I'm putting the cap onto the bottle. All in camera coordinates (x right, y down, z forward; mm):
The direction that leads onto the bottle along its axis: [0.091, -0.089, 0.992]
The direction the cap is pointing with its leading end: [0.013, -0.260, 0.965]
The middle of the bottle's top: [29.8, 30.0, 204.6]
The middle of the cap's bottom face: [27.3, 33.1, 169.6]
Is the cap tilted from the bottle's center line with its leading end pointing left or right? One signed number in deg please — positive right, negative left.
-4

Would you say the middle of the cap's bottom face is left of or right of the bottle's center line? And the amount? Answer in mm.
right, 0.7 mm

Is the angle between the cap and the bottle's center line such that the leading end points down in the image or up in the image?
up

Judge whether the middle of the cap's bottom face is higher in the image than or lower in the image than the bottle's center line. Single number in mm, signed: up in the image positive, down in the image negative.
0.1
